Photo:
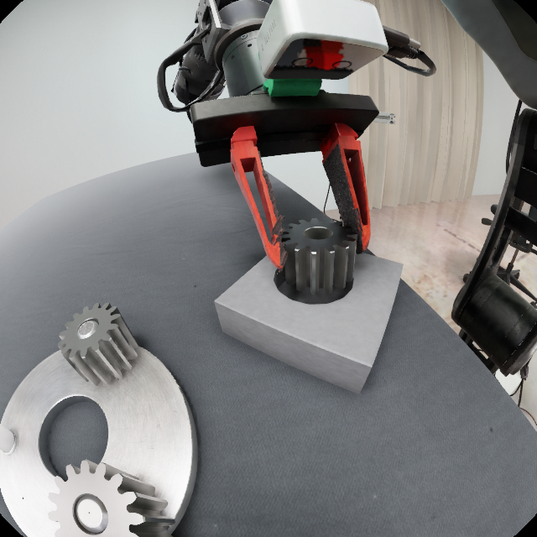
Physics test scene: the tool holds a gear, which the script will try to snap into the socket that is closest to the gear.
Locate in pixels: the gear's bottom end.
(317, 271)

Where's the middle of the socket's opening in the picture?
(313, 276)

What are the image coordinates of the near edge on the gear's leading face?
(316, 295)

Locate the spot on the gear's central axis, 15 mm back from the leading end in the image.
(318, 249)

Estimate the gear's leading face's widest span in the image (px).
72

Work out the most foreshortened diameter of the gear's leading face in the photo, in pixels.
41

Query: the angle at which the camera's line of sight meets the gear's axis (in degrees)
55

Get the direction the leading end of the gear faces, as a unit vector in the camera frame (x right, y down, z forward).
[0.10, 0.83, 0.55]

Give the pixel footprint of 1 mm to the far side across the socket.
1.0

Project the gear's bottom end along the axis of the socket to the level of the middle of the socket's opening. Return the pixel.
(317, 274)

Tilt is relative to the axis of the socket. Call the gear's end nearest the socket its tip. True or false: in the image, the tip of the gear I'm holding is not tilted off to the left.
True

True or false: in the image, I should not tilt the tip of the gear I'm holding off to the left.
False

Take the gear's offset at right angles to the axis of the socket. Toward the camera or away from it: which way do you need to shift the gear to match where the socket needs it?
Toward

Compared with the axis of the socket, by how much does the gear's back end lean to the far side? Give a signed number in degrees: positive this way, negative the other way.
+1

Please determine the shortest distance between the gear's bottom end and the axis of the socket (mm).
3
